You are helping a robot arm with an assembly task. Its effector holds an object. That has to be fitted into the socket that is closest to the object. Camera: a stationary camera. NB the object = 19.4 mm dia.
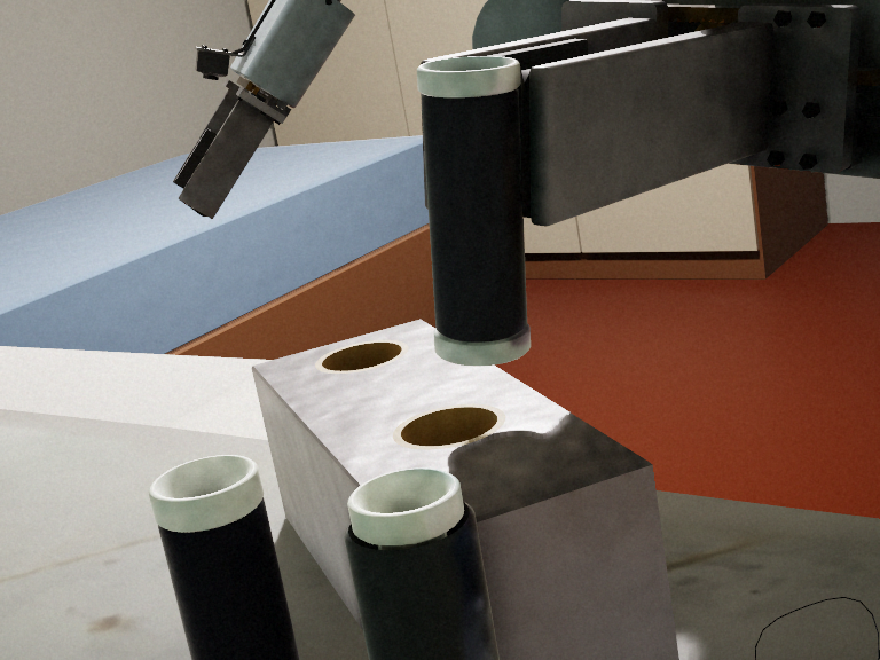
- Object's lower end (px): [482, 349]
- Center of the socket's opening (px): [449, 426]
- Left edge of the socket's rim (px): [400, 434]
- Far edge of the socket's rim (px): [446, 409]
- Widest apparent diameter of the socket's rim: 98 px
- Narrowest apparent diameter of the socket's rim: 35 px
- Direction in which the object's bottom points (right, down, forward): [0.06, 0.94, 0.34]
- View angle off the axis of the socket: 69 degrees
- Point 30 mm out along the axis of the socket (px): [423, 287]
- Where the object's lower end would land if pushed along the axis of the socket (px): [494, 417]
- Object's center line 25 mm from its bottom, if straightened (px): [462, 230]
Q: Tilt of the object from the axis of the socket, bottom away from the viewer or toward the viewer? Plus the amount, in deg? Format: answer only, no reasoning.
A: 3 degrees away
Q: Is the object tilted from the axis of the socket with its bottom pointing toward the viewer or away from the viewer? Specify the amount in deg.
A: 3 degrees away
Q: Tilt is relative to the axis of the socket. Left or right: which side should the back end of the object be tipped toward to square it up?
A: Left
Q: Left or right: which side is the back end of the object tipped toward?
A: Right
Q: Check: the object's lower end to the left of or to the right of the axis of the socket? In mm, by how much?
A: 10 mm right
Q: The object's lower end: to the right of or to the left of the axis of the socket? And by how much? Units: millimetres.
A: 10 mm right
